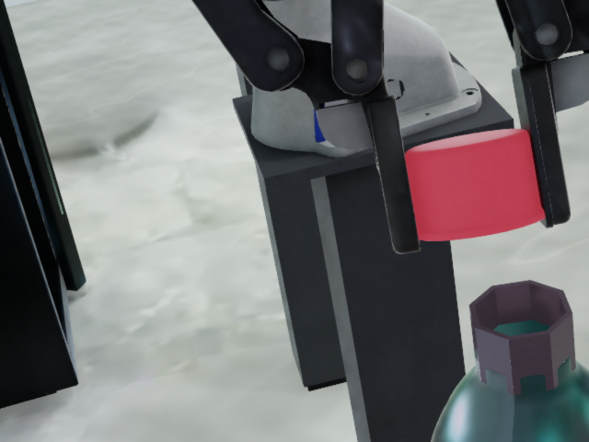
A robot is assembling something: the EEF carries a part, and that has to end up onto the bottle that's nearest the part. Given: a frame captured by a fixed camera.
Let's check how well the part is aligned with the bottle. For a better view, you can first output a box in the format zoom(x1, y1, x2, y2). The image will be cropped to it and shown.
zoom(239, 20, 589, 370)
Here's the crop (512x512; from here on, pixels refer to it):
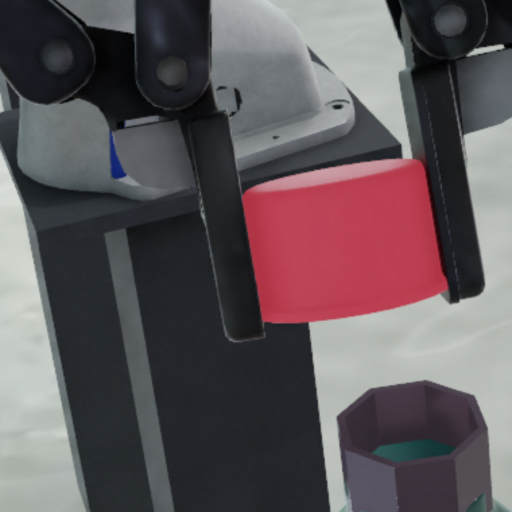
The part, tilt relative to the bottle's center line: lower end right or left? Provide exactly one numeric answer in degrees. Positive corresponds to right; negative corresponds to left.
5
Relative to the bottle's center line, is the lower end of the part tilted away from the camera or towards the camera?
towards
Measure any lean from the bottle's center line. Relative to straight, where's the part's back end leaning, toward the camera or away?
It's leaning away from the camera.
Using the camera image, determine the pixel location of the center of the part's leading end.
[352, 299]
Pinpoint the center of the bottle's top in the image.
[409, 421]
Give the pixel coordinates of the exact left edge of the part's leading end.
[253, 316]
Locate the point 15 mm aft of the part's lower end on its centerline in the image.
[337, 210]
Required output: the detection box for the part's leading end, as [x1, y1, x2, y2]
[253, 277, 453, 324]
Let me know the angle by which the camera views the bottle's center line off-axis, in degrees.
55°
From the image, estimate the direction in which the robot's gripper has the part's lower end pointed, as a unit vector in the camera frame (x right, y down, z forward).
[0.19, 0.97, 0.13]
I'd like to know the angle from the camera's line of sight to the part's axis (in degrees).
80°
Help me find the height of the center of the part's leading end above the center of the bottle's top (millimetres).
25.6 mm
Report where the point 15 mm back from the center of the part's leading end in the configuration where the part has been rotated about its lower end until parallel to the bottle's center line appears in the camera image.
[344, 219]
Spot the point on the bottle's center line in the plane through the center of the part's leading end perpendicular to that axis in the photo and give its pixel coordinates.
[399, 293]
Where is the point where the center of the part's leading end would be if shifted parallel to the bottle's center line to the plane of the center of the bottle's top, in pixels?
[364, 427]
